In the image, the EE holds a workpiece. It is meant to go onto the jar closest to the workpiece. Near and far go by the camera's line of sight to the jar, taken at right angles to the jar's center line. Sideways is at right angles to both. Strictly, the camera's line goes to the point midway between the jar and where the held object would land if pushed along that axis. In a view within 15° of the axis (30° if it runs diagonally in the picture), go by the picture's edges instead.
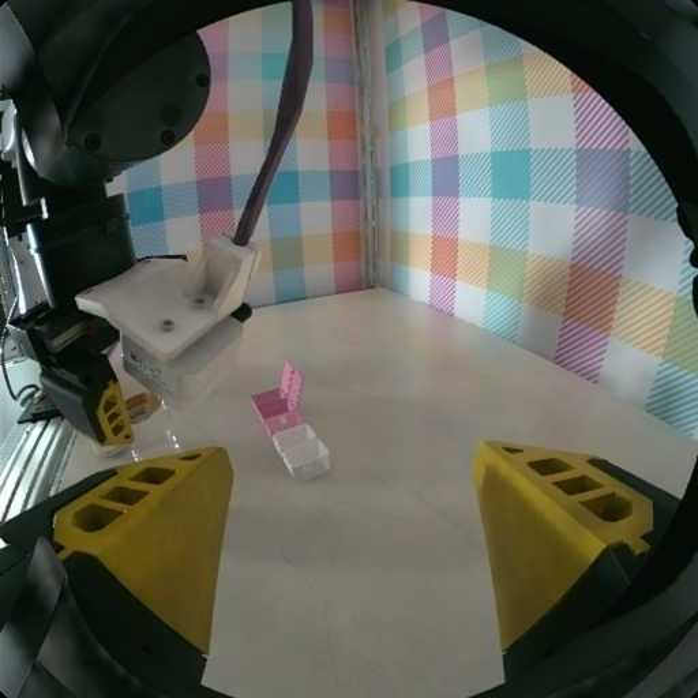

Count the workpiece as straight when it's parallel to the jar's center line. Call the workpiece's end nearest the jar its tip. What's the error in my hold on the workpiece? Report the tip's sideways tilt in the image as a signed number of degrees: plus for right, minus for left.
3°
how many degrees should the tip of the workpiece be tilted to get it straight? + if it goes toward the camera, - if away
+5°
